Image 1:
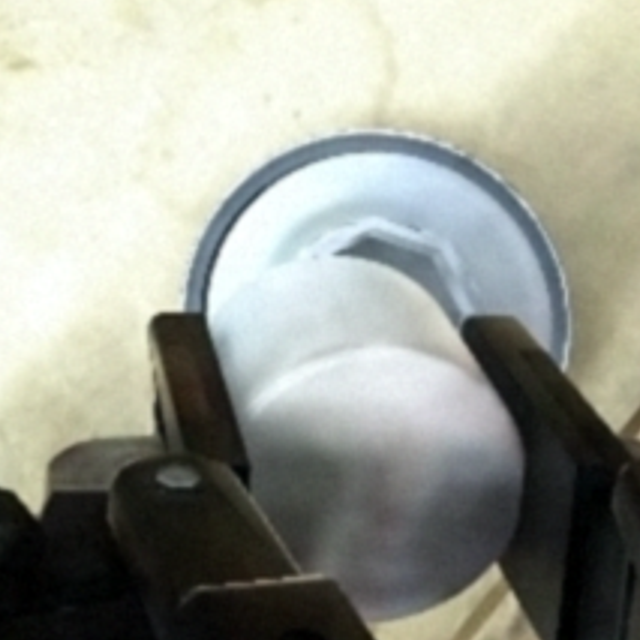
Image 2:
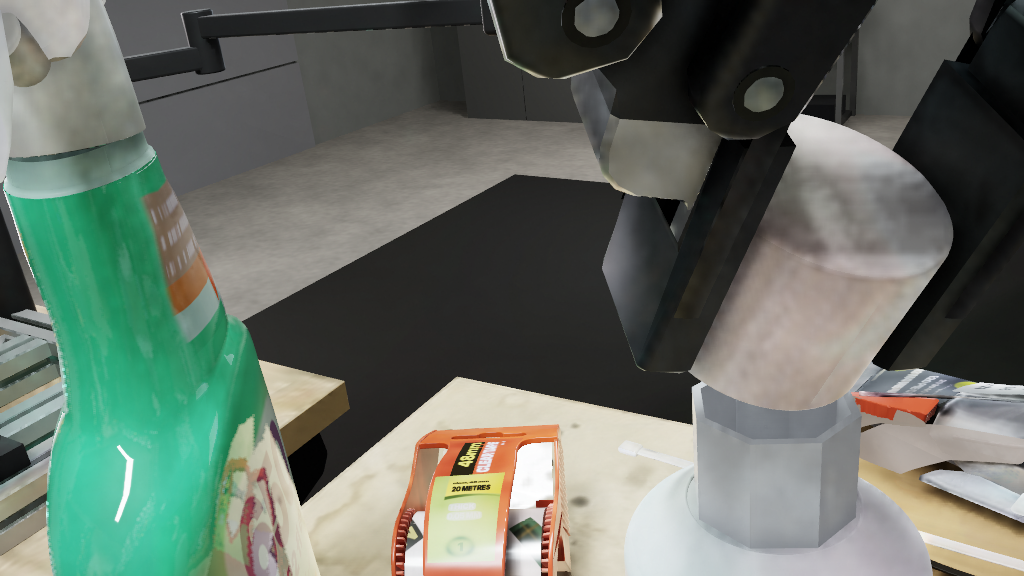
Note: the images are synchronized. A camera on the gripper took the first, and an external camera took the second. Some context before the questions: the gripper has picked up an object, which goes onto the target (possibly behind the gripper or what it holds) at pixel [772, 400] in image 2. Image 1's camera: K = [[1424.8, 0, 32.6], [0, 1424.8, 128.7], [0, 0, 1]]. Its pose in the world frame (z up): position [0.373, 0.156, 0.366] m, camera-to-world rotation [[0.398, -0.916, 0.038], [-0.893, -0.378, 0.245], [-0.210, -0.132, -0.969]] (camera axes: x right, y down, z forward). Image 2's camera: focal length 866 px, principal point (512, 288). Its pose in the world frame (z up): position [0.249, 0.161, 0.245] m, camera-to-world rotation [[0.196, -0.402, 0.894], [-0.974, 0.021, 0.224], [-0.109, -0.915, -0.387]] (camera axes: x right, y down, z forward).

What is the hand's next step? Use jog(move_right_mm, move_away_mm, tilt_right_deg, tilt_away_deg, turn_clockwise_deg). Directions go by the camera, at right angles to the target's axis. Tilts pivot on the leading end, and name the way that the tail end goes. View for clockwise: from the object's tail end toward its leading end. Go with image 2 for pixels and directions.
jog(3.0, 9.9, -21, 18, 0)
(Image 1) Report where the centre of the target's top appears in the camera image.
(380, 317)
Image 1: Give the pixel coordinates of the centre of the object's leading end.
(324, 379)
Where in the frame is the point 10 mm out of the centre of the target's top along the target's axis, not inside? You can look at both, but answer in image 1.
(382, 317)
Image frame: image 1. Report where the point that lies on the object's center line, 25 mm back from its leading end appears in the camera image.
(371, 490)
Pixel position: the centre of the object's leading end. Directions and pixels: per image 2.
(752, 321)
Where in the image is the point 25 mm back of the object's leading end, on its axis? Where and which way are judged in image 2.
(826, 186)
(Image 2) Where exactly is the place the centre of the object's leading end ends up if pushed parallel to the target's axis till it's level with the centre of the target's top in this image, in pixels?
(752, 433)
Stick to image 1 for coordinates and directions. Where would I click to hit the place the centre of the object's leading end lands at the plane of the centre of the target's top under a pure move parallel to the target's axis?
(326, 374)
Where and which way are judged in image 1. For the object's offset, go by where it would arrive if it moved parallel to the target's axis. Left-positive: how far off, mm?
7.2 mm
